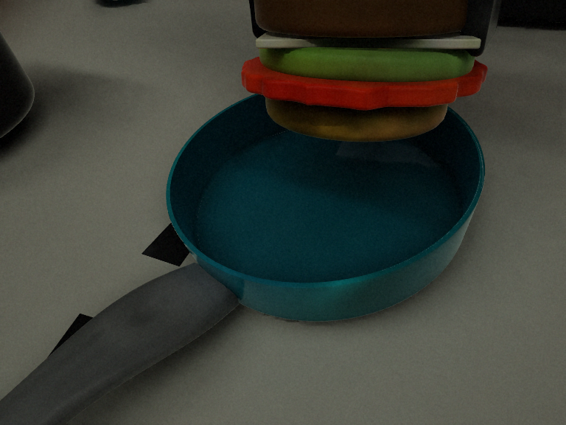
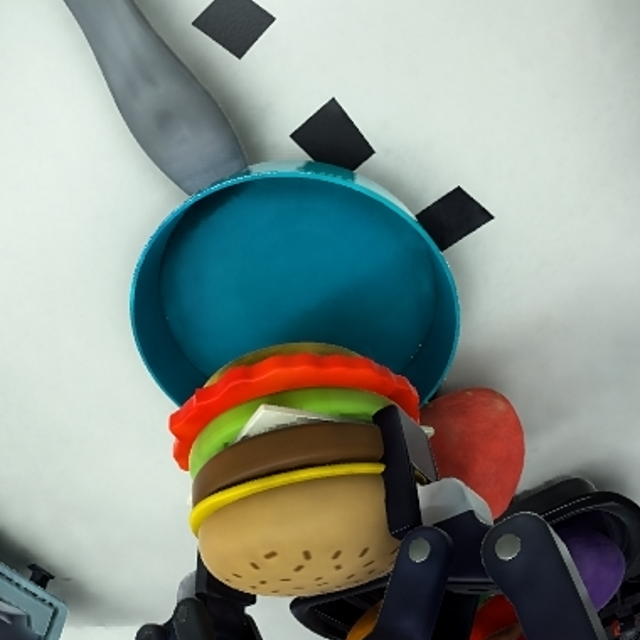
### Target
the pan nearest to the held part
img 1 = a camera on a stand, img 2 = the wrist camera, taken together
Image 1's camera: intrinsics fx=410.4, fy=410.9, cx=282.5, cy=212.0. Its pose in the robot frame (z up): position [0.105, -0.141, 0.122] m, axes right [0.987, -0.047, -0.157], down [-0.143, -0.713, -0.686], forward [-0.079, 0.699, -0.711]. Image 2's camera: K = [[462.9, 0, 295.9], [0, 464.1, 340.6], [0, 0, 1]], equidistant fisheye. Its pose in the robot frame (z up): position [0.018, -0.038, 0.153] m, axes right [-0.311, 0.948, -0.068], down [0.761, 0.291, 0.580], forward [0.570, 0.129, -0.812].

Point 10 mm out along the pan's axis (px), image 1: (313, 134)
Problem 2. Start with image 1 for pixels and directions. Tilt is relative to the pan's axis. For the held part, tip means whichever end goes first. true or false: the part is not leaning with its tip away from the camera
true
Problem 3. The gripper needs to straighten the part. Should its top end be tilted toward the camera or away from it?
toward
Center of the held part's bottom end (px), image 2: (290, 397)
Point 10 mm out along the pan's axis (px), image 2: (288, 357)
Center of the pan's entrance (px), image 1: (316, 156)
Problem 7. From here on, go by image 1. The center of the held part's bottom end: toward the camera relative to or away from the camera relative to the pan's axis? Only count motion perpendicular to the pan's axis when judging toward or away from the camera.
Away
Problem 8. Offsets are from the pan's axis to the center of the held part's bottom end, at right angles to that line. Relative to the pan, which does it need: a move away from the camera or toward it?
toward
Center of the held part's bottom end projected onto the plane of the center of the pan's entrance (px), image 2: (292, 375)
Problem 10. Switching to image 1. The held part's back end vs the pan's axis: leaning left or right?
Right
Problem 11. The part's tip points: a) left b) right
a
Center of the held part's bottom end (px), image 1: (352, 115)
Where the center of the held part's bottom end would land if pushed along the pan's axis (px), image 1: (353, 141)
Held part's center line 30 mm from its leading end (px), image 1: (358, 24)
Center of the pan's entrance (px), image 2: (290, 339)
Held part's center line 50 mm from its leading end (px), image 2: (315, 539)
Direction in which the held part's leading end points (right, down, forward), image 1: [0.01, 0.87, 0.50]
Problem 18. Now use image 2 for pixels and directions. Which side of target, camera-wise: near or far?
Far.
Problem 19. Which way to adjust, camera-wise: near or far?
Near.
